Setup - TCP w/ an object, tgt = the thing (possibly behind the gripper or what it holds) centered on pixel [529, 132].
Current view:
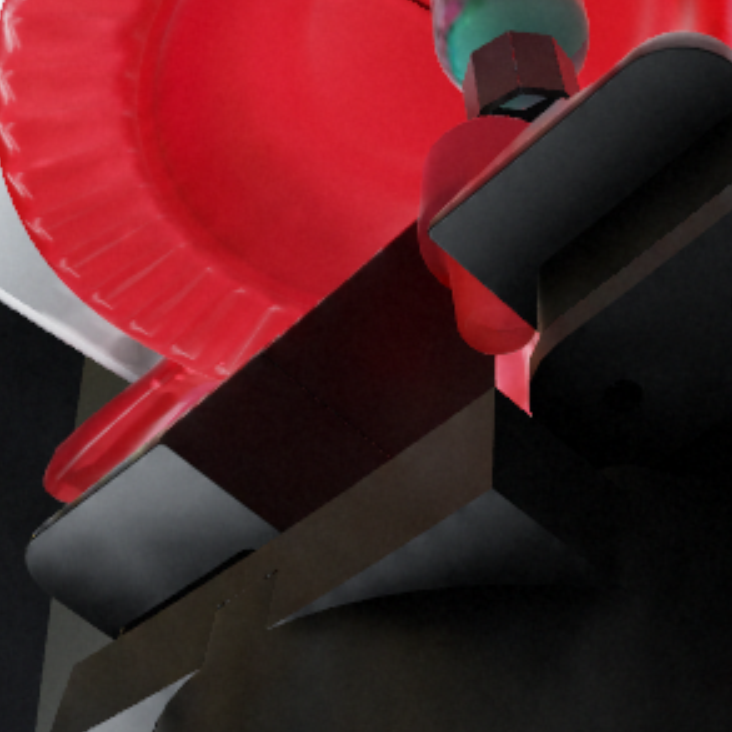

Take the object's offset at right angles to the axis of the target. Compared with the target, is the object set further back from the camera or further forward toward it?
Further back
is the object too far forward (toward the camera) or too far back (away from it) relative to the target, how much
too far back, 1.9 mm
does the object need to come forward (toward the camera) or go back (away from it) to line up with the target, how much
forward, 1.9 mm
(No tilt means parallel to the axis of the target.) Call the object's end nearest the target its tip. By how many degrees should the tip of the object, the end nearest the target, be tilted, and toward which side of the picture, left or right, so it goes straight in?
3° to the left
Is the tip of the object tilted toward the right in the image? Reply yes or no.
yes
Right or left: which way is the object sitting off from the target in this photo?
left
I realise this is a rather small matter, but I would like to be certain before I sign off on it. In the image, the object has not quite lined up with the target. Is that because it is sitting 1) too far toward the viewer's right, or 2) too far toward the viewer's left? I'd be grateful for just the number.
2
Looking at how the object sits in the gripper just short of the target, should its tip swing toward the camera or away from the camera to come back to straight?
Its tip should swing 11° toward the camera.
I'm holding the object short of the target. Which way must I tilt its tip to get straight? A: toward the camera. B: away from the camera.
A
